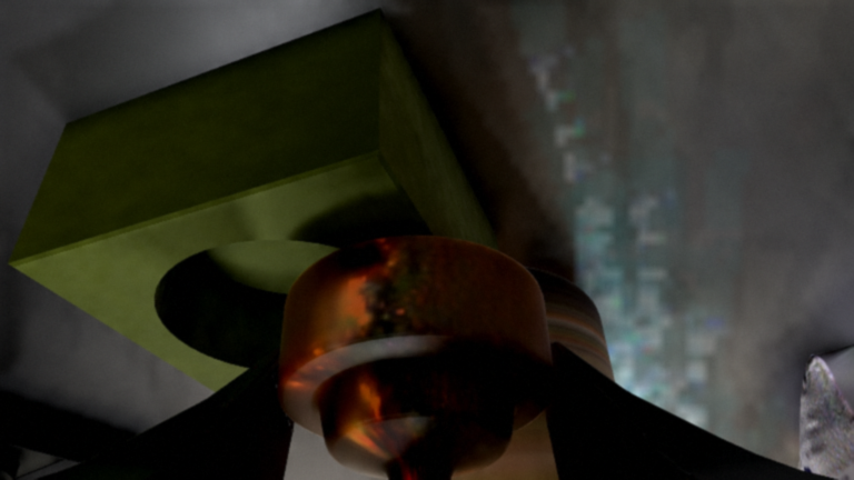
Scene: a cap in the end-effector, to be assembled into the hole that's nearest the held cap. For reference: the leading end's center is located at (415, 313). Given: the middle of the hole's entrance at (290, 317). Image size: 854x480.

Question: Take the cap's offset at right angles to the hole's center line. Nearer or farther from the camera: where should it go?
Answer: farther
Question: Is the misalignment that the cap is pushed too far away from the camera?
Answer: No
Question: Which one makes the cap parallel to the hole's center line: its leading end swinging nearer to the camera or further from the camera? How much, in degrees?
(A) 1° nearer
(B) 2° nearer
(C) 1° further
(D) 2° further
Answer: B
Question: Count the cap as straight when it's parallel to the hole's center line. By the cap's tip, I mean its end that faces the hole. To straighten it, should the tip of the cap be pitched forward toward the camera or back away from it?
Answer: The tip should be pitched forward toward the camera.
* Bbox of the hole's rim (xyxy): [154, 239, 419, 373]
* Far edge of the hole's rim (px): (297, 373)
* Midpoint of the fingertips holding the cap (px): (417, 338)
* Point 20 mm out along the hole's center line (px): (282, 400)
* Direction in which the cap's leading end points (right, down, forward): [-0.03, -0.78, 0.62]
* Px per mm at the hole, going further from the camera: 2.2
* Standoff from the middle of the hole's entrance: 1.7 mm
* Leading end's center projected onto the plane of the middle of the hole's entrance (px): (415, 307)
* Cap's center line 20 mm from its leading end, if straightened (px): (417, 398)
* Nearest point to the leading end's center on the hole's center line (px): (290, 323)
